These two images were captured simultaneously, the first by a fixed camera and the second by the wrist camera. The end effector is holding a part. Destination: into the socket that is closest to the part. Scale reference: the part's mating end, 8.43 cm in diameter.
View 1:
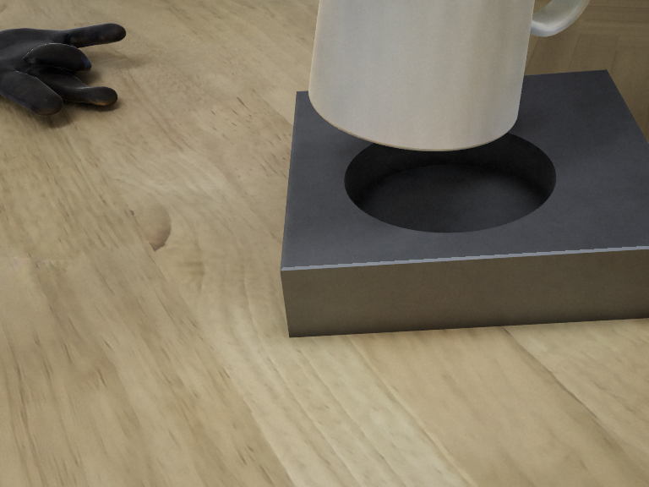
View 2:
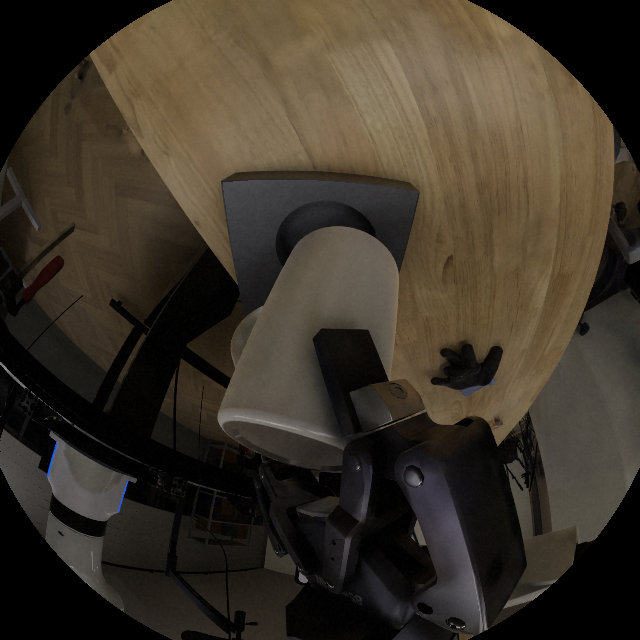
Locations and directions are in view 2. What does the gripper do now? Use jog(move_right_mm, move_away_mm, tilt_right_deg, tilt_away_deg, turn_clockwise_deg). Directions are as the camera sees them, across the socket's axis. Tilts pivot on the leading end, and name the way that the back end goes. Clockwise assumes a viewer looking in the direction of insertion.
jog(-13.6, -5.7, 9, 1, 0)
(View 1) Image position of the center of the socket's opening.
(448, 174)
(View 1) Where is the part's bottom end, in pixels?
(412, 100)
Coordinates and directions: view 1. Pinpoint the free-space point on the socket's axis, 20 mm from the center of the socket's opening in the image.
(448, 131)
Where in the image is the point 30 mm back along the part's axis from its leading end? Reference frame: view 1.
(422, 30)
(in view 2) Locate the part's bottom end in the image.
(342, 277)
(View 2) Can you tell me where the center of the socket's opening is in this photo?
(326, 249)
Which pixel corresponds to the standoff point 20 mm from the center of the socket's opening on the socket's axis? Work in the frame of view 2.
(325, 261)
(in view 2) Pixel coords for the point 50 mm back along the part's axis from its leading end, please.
(329, 323)
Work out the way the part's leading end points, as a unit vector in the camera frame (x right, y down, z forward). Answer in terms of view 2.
[0.22, -0.68, 0.70]
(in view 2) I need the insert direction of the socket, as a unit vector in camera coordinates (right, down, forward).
[0.07, -0.71, 0.70]
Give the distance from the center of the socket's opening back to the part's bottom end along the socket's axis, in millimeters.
32 mm
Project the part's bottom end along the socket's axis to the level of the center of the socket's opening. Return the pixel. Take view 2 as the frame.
(342, 256)
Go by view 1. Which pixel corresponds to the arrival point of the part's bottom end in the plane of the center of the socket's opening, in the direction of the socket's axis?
(414, 170)
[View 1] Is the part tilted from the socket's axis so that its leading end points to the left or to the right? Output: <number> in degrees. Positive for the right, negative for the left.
-9
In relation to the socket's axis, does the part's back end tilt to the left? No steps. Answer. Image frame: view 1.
no
